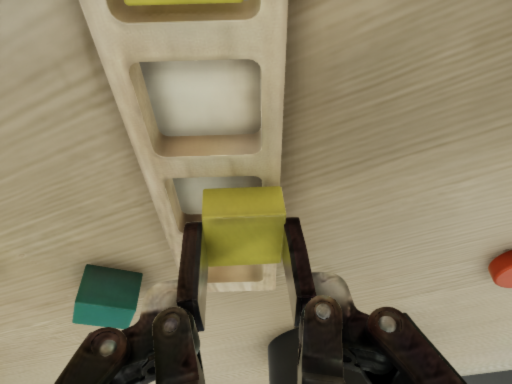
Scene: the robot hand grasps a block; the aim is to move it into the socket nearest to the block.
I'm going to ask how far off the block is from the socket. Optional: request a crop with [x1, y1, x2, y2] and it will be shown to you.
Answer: [100, 50, 390, 340]
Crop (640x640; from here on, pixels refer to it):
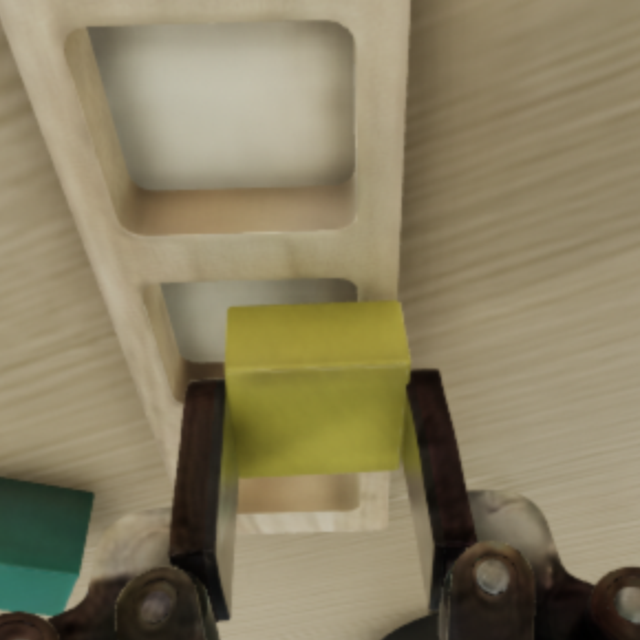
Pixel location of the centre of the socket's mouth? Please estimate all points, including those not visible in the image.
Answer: (258, 348)
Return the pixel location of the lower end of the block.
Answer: (314, 359)
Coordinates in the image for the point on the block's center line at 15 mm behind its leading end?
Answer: (318, 418)
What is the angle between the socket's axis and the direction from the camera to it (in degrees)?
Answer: 52.3 degrees
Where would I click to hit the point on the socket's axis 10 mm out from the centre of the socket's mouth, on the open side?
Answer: (256, 390)
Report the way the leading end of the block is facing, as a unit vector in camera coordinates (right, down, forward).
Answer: [-0.08, -0.68, 0.73]
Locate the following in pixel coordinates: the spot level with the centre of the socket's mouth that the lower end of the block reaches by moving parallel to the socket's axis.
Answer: (314, 348)
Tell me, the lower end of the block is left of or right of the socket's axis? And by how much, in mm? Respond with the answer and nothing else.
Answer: right, 10.9 mm
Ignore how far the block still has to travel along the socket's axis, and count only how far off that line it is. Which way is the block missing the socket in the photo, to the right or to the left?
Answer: It's missing it to the right.
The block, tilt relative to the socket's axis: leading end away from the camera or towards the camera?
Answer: away
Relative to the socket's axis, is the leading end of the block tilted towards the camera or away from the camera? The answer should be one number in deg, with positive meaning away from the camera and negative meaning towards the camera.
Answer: +6.8
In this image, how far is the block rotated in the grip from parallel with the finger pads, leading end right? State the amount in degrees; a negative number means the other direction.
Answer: -0.5
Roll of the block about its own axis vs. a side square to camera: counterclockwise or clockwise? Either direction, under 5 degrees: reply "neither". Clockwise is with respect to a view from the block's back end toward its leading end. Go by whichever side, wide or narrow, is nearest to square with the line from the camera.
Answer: neither
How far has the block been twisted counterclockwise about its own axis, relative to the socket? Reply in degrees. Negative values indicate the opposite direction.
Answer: -2.5
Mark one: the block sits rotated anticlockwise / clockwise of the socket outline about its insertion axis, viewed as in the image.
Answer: clockwise
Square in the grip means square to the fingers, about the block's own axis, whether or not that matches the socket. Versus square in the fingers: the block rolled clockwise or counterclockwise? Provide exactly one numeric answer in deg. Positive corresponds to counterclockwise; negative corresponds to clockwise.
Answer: -2.7
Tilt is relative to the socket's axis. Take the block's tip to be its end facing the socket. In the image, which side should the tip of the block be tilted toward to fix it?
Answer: Right
